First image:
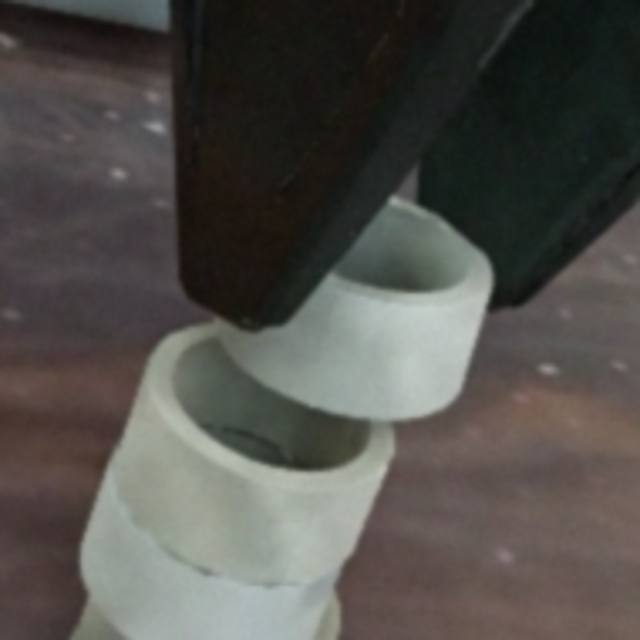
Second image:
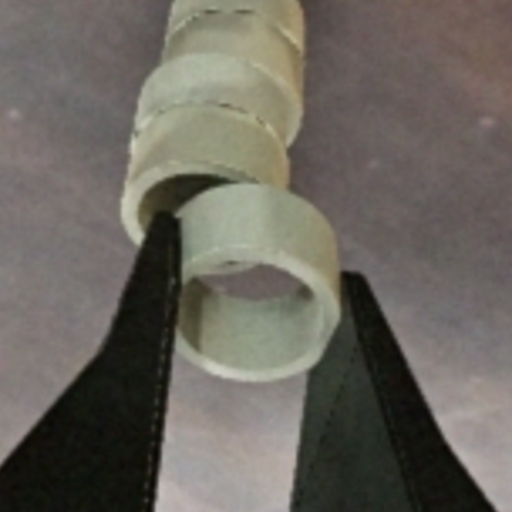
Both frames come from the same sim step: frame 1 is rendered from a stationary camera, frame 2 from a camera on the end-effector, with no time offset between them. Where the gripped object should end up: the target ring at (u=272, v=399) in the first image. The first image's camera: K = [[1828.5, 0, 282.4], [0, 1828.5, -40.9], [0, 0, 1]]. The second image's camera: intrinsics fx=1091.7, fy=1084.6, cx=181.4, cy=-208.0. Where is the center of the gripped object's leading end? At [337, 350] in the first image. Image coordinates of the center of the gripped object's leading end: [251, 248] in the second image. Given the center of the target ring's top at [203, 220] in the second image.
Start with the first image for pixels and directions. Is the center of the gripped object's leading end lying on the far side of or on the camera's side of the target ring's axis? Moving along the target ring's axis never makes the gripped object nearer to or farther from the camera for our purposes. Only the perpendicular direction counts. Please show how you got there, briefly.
The first image: leading end at [337, 350], target ring at [272, 399]
The second image: leading end at [251, 248], target ring at [203, 220]
Let g be the gap along the axis, d the offset away from the first image's camera, and s the offset to the right in the first image
s ≈ 3.5 mm
In the first image it looks 5.7 mm out along the axis: 0.83 g + 0.55 d - 0.01 s = 5.7
In the second image it looks 2.5 mm out along the axis: 0.77 g - 0.38 d + 0.52 s = 2.5
Solving: g = 3.5 mm, d = 5.2 mm
So: Far side
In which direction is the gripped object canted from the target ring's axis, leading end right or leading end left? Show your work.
Leading end at [337, 350]
10 mm back along its center line: [367, 243]
If it were straight, that would be at [375, 250]
The difference has a component of 9.6 px left
At about 12.33 px/mm, that's 9.6 / 12.33 = 0.8 mm
Its back end leans asin(0.8 / 10) = 5° that way, so its leading end points right
So: Right
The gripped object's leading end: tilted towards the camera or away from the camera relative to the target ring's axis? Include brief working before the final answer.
Leading end at [337, 350]
10 mm back along its center line: [367, 243]
If it were straight, that would be at [375, 250]
The difference has a component of 4.2 px away from the camera
At about 5.83 px/mm, that's 4.2 / 5.83 = 0.7 mm
Its back end leans asin(0.7 / 10) = 4° that way, so its leading end points towards the camera
So: Towards
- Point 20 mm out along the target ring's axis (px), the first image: [349, 193]
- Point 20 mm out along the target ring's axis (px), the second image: [187, 367]
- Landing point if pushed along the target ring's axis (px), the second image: [252, 226]
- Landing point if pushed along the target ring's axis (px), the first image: [324, 382]
